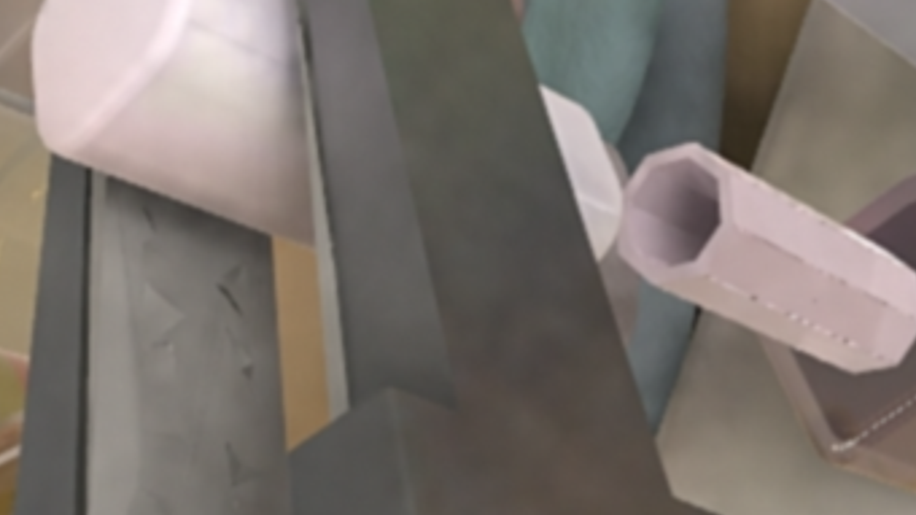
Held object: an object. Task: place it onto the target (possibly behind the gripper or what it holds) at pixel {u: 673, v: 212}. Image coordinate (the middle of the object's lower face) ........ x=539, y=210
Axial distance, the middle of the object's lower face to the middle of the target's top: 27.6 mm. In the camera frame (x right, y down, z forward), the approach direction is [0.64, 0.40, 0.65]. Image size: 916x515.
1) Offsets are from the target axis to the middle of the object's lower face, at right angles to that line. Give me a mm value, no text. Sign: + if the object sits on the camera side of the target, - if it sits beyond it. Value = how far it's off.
8.8
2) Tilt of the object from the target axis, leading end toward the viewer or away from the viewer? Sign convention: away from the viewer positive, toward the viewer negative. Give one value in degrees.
-5
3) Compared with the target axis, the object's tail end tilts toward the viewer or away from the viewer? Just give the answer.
away
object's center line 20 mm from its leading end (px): x=360, y=131
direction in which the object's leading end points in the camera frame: [0.69, 0.41, 0.59]
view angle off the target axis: 38 deg
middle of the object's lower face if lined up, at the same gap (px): x=494, y=124
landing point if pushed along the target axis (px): x=721, y=293
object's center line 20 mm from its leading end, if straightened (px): x=372, y=135
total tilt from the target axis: 5 deg
